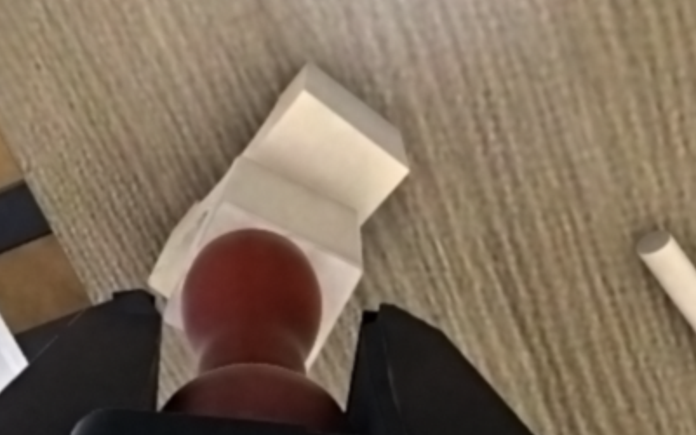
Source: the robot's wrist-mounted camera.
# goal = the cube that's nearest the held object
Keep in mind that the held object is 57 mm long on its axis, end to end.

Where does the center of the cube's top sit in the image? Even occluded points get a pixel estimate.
[261, 298]
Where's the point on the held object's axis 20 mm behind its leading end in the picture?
[251, 347]
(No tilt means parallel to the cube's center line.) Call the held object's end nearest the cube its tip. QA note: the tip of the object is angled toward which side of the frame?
Left
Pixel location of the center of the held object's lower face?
[251, 285]
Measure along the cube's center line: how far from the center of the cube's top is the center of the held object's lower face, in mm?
3.1 mm
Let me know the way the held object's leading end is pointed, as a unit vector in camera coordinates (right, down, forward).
[-0.01, -0.31, 0.95]
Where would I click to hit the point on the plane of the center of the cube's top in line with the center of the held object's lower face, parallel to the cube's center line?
[253, 277]
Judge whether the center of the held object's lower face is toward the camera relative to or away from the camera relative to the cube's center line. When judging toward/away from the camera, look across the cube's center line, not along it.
Toward
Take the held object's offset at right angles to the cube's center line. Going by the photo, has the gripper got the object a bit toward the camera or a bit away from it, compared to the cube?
A bit toward the camera, 4.0 mm.
